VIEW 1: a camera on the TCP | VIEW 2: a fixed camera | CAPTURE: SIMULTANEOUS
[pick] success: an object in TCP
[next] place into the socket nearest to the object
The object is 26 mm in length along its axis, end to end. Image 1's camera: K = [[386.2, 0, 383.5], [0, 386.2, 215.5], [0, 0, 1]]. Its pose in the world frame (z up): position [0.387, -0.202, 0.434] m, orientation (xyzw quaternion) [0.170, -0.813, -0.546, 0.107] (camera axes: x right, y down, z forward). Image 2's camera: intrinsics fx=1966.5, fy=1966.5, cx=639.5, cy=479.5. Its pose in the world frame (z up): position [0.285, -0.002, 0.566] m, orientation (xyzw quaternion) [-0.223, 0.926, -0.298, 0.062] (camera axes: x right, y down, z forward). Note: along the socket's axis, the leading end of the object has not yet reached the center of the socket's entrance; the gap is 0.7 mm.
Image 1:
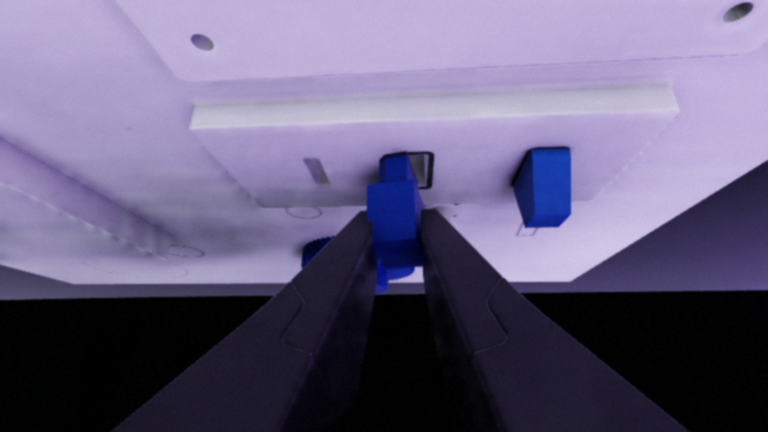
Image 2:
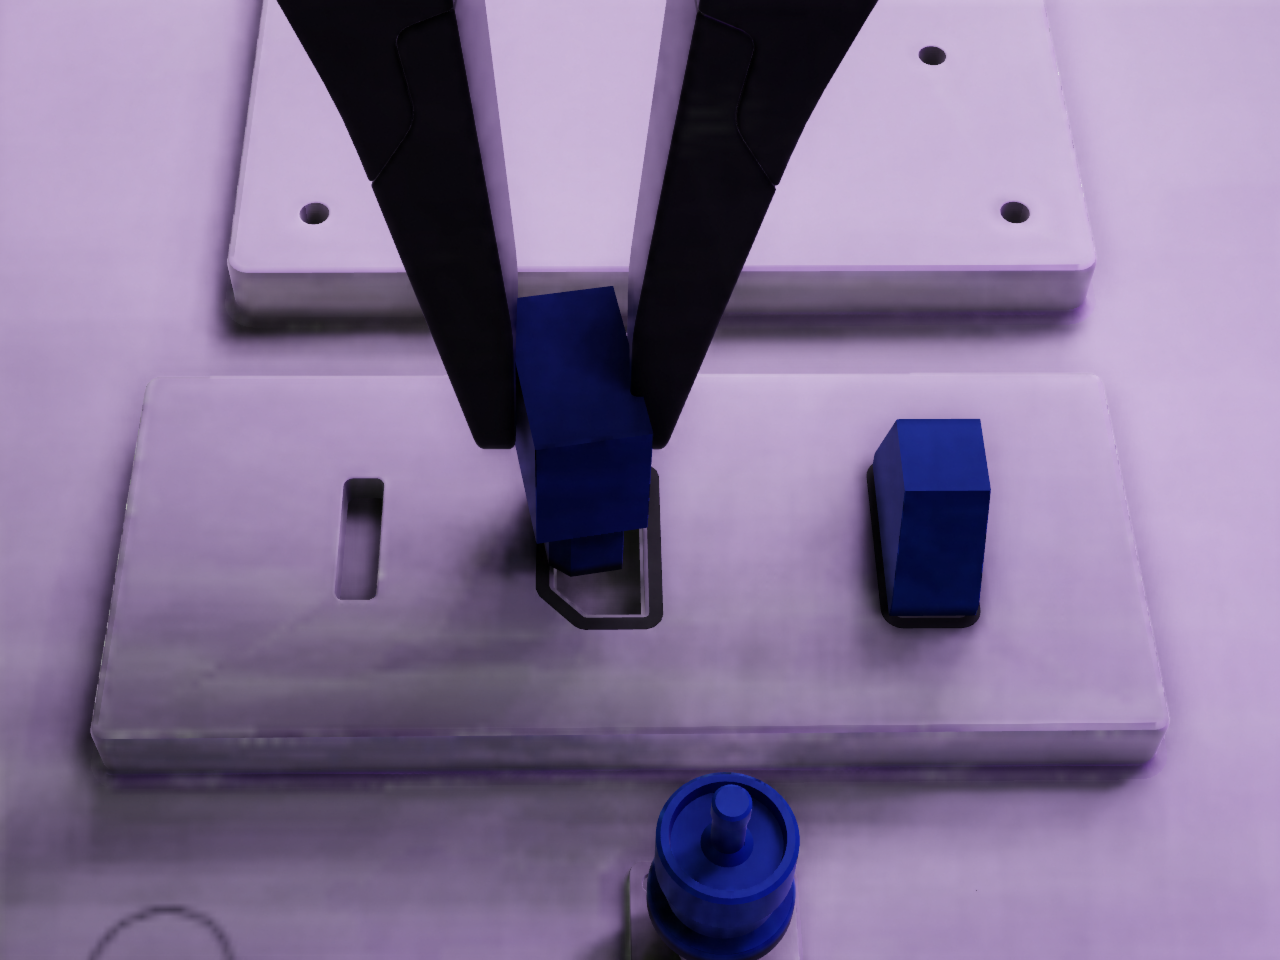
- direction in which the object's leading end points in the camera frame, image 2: [-0.03, 0.62, 0.78]
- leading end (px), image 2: [573, 516]
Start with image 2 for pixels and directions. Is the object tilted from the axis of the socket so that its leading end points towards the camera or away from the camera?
towards
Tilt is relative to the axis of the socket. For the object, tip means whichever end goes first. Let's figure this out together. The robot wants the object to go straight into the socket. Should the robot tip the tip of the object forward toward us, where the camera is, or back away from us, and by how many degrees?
Back away from us, 3 degrees.
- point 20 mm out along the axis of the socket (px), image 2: [598, 438]
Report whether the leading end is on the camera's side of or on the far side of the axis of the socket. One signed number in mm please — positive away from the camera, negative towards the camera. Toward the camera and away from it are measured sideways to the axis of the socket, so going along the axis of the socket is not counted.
3.2
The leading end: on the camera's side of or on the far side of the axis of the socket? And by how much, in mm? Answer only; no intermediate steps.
far side, 3.2 mm
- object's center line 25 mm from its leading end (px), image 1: [400, 251]
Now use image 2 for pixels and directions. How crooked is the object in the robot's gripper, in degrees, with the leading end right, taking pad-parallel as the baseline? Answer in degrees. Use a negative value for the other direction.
0
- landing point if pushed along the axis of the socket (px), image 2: [573, 519]
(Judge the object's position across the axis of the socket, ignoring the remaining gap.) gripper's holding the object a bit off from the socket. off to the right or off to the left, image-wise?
to the left
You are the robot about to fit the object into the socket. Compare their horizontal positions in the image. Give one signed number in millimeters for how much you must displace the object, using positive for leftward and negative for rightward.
-2.8 mm
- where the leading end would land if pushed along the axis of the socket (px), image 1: [398, 167]
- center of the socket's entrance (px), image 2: [598, 542]
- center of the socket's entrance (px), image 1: [408, 172]
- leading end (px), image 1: [398, 169]
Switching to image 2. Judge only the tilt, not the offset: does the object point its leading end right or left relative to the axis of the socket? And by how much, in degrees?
left, 1 degree
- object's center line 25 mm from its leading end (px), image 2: [575, 371]
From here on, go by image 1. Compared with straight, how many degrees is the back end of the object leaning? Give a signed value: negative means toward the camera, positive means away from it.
-3°
